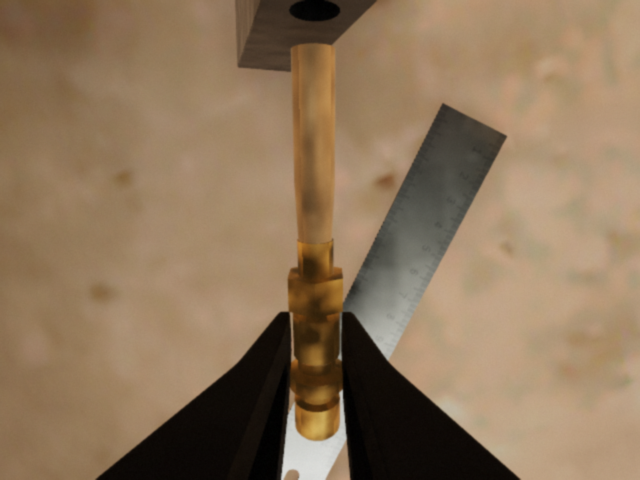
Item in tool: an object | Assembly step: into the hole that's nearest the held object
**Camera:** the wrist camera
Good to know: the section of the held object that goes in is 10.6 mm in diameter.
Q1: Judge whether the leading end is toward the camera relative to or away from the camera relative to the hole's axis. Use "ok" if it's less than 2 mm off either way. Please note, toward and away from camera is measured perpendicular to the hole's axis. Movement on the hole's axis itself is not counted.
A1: Away

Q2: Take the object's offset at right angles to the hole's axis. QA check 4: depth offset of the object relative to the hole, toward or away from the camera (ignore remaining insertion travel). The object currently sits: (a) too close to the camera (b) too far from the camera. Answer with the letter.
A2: b

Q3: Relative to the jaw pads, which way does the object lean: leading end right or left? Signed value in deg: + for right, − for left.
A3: 0

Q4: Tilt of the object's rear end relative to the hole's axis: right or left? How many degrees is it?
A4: Right, 1 deg

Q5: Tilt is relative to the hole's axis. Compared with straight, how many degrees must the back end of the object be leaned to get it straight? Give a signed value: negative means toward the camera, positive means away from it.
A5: -5°

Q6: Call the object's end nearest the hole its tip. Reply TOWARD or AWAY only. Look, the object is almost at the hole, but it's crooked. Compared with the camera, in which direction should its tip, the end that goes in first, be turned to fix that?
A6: AWAY
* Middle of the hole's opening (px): [314, 11]
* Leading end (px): [313, 48]
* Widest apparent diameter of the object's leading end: 44 px
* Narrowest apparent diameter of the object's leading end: 11 px
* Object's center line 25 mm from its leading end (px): [314, 154]
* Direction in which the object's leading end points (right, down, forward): [-0.01, -0.97, -0.25]
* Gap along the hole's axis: 7.3 mm
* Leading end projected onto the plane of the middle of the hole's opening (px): [313, 16]
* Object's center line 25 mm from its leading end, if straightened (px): [313, 154]
